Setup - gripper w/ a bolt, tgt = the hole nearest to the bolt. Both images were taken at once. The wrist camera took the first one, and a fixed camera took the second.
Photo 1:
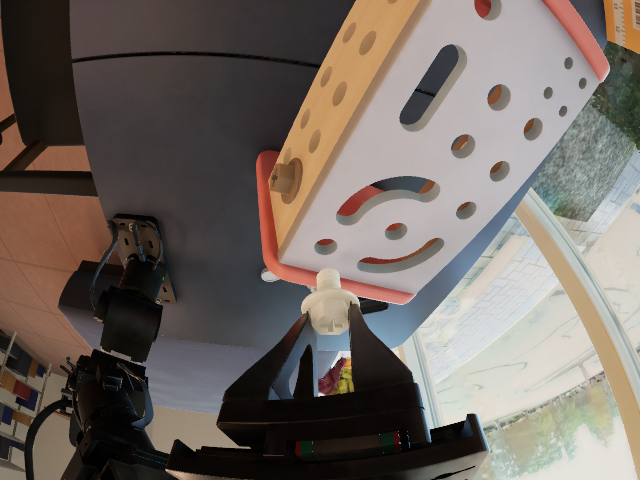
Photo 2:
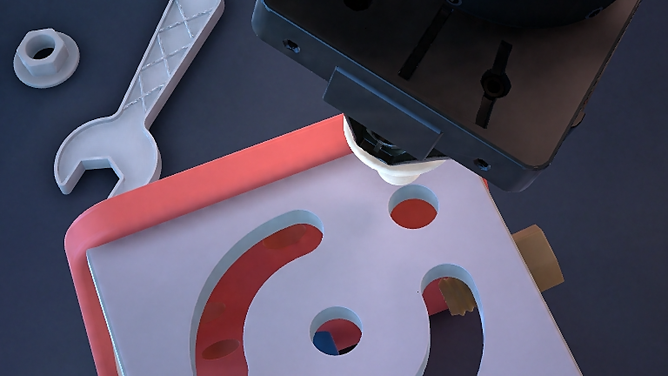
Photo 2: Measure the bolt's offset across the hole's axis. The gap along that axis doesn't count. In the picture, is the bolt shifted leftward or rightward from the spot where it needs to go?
It's shifted leftward.
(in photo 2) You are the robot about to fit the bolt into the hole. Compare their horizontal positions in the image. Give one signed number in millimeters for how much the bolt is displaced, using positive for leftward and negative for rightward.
+3.4 mm
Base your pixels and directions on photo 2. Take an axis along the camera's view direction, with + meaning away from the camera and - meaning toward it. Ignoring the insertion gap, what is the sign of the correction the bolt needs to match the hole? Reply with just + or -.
-
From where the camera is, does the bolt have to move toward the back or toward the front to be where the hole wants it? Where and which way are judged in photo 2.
front
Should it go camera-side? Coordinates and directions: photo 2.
Yes.
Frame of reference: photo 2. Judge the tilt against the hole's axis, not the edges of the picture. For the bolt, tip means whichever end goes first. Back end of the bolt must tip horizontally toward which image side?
Left
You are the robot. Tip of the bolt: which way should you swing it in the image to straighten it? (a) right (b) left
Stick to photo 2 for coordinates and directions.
a
